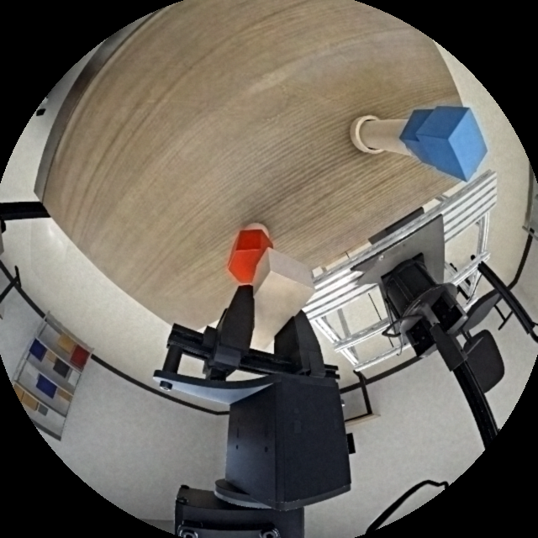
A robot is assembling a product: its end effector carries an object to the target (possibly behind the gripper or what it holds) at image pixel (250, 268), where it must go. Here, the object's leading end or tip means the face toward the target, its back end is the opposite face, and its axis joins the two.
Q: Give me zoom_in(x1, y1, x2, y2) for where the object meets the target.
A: zoom_in(190, 210, 330, 350)
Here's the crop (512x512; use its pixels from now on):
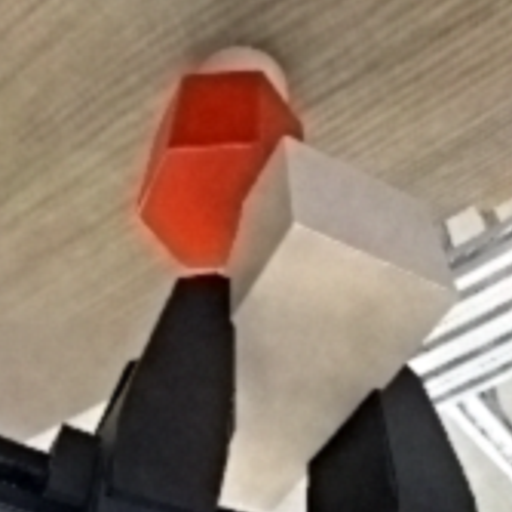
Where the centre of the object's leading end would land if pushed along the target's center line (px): (272, 178)

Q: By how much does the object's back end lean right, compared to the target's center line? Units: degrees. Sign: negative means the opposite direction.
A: 1
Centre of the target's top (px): (220, 213)

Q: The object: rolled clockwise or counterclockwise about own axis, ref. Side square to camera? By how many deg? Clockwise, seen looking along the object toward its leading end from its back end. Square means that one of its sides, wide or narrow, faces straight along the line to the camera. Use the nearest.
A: Clockwise, 30°

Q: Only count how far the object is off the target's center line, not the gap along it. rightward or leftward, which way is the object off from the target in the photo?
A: rightward

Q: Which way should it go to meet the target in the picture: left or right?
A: Left

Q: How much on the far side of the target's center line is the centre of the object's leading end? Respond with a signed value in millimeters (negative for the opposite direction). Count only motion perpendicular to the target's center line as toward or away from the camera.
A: -11.2

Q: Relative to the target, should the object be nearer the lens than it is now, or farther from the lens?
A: Farther
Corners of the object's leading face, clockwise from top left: (283, 132), (424, 200), (265, 412), (145, 370)
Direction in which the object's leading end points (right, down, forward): [-0.05, -0.54, 0.84]
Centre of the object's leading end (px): (273, 293)
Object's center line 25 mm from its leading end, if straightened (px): (274, 393)

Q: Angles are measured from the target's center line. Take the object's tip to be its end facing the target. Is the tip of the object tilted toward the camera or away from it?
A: away

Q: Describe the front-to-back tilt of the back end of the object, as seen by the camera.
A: Leaning toward the camera
